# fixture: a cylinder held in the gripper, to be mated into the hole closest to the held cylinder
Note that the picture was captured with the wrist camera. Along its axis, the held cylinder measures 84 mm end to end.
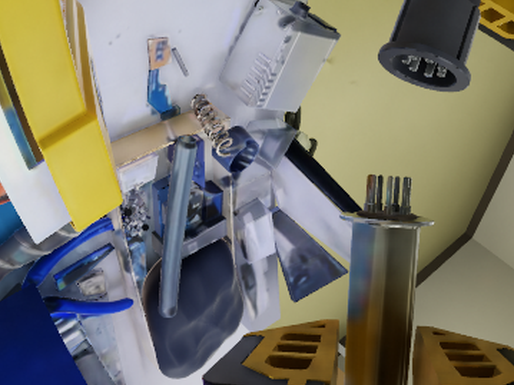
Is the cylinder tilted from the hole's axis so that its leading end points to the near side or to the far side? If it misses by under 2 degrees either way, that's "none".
near side
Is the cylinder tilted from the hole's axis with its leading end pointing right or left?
left
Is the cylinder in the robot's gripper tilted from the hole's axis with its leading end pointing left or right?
left
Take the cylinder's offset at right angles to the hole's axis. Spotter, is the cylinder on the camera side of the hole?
No
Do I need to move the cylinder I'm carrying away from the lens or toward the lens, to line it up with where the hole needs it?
I need to move it toward the lens.
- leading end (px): [389, 175]
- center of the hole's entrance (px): [422, 71]
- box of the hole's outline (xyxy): [390, 55, 455, 86]
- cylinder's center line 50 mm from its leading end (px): [379, 334]
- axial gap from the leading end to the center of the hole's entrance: 0.034 m
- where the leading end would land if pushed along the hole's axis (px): [424, 74]
